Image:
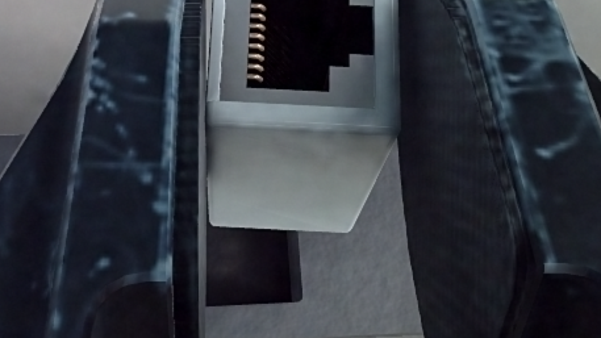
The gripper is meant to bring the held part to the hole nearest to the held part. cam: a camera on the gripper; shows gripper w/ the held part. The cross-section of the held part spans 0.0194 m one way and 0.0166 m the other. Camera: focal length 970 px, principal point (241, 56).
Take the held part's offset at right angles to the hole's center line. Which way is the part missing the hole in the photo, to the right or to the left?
It's missing it to the right.
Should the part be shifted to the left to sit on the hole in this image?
Yes
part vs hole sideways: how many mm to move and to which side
5 mm, left
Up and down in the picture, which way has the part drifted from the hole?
Up
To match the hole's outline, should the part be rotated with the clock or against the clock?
against
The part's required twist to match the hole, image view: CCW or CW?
CCW
